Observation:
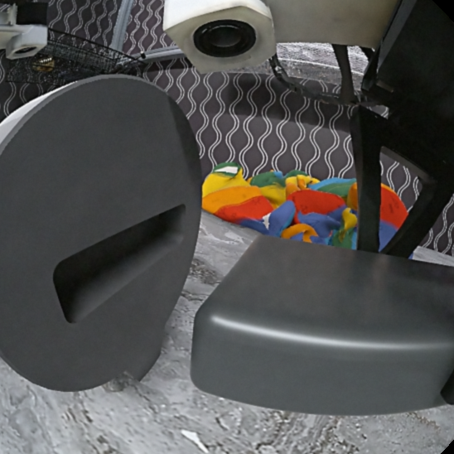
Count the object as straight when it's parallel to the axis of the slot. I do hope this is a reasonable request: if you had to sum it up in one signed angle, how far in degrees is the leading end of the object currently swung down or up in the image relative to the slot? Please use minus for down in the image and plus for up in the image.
-4°
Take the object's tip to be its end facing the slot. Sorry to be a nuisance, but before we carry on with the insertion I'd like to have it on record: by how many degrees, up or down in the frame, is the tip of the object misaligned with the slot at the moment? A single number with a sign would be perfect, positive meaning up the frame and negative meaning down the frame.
-4°
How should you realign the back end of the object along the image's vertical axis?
Tilt it down
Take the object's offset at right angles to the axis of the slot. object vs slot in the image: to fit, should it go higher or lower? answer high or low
high
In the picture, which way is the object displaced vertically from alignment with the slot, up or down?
Down
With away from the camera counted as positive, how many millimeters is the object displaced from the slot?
-2.0 mm
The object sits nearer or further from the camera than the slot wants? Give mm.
Nearer, 2.0 mm.
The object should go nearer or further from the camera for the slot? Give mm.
Further, 2.0 mm.
